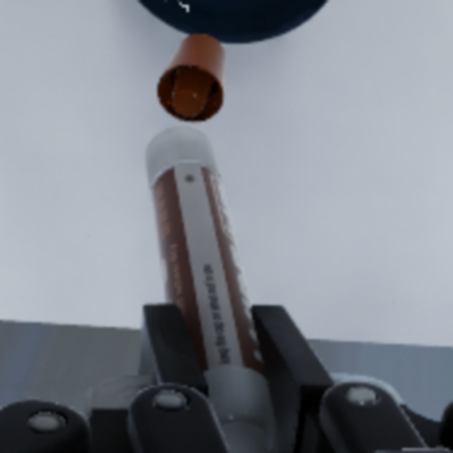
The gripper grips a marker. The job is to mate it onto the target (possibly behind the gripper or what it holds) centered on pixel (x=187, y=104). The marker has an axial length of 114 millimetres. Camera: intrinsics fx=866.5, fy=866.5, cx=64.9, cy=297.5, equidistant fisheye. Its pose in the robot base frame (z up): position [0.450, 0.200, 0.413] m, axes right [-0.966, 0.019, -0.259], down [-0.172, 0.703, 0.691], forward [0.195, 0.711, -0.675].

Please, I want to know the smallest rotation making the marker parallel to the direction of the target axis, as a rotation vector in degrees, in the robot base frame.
[-3, 15, 0]

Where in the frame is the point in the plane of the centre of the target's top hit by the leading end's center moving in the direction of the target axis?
[191, 114]

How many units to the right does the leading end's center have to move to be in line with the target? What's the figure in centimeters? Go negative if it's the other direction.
-0.2

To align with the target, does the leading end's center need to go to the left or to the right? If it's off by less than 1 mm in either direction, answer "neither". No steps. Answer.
left

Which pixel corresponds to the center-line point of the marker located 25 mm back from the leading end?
[191, 214]

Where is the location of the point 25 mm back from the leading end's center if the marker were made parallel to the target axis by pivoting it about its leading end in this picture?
[162, 216]

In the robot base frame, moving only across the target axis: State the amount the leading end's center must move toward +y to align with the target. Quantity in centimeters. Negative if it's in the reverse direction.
-0.3

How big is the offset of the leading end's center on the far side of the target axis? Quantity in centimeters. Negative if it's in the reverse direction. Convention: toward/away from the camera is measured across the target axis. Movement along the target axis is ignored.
0.3

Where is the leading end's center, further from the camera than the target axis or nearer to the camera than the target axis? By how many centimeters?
further, 0.3 cm

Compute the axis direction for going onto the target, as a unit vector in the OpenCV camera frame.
[0.26, -0.69, 0.68]

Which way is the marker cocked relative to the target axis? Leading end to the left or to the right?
left

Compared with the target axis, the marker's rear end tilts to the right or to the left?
right

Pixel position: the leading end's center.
[179, 155]

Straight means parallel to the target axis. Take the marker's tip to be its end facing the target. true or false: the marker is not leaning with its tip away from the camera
false

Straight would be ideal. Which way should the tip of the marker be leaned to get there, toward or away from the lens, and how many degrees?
Toward the lens, 6°

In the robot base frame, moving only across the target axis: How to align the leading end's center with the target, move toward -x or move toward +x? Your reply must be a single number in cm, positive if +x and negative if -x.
0.1
